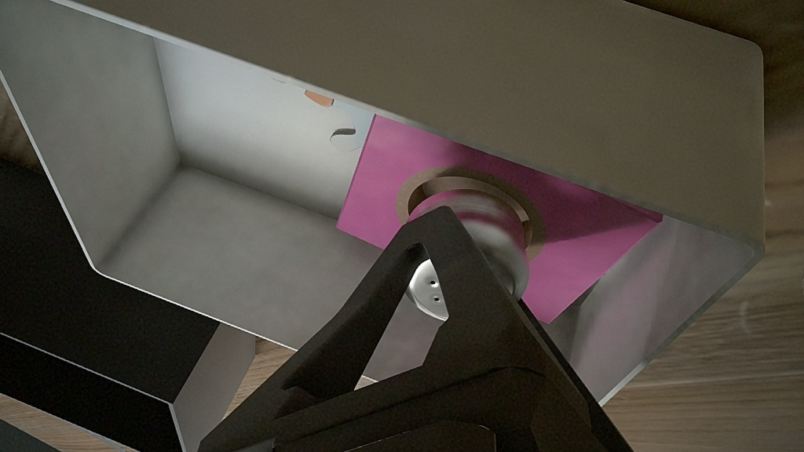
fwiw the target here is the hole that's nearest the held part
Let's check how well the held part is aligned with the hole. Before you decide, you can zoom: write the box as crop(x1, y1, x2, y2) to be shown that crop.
crop(390, 120, 600, 330)
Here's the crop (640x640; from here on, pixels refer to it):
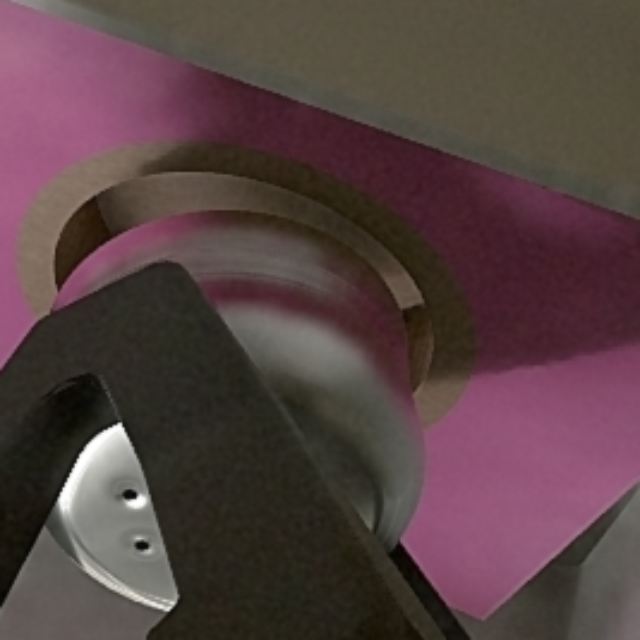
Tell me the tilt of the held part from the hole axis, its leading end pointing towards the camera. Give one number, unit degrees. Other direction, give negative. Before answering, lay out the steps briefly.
If it were straight, the held part would be seen about 53° from end-on
It's seen about 40° from end-on
Its tail end leans 53 - 40 = 13° towards the camera, so its leading end points away from the camera
Final answer: -13
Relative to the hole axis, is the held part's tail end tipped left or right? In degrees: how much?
Right, 12 degrees
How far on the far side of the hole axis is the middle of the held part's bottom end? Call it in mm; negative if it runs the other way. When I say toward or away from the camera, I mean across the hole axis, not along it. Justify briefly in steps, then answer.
Leading end at (224, 353), hole at (238, 311)
Gap along the axis ≈ 6.7 mm
Pushed straight in, it lands at (243, 300)
Its miss has a component of 12.3 px towards the camera
Scale that way ≈ 6.59 px/mm
Offset = 12.3 / 6.59 = 1.9 mm
Final answer: -1.9
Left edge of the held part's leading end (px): (48, 317)
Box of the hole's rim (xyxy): [53, 172, 431, 434]
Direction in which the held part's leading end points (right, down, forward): [0.08, -0.64, 0.77]
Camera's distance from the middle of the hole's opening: 18.8 cm
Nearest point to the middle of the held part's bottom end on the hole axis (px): (219, 364)
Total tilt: 18 degrees
